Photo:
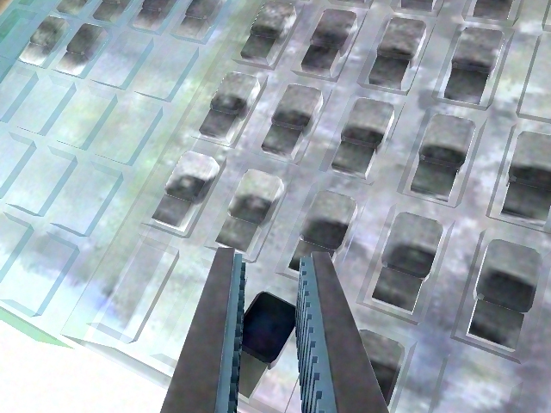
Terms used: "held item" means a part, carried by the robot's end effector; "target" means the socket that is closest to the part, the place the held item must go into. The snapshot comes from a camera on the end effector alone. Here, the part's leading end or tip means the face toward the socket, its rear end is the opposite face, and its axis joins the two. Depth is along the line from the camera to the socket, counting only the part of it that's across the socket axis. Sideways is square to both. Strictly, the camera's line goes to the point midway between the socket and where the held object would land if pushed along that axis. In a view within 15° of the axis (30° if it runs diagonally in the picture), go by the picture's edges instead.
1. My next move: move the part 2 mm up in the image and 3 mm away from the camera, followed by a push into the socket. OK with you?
No. That move goes the wrong way. Swing the part's rear end 20° down in the image and 8° away from the camera, pivoting on its leading end. Roll it 4° counterclockwise, as seen from its rear end. Shift the part 2 mm up in the image and 3 mm toward the camera. Then guide it straight in.

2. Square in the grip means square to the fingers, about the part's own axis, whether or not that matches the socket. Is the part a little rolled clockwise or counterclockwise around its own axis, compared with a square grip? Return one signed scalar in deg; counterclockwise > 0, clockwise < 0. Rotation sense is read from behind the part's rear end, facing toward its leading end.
-29
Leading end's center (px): (256, 348)
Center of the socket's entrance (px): (274, 348)
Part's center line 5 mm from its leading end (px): (257, 341)
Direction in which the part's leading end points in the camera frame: [-0.05, 0.63, 0.78]
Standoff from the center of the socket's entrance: 5 mm
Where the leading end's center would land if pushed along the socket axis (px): (261, 350)
